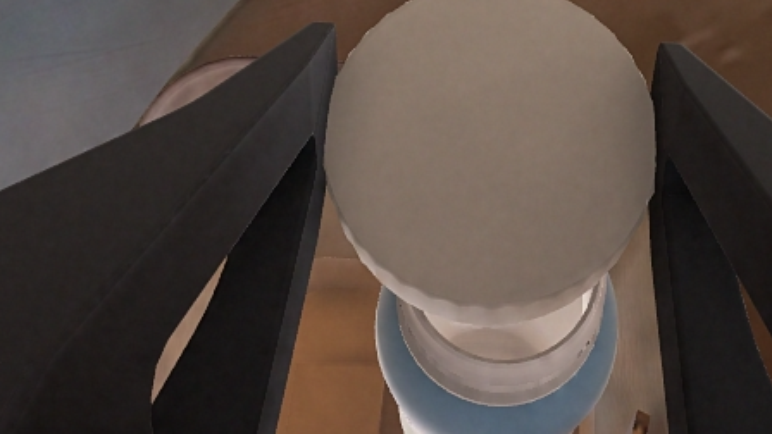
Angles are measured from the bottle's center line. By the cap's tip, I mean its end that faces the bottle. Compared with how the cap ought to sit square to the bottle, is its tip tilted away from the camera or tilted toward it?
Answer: Away from the camera
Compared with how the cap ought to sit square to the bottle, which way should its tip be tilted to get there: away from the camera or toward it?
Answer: Toward it
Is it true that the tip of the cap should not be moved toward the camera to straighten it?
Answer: No
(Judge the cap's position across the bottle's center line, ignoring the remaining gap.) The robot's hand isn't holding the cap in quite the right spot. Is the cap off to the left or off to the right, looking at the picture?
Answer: It's off to the left.
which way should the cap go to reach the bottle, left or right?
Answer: right
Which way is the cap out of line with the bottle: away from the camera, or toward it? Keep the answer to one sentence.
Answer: It is out of line toward the camera.
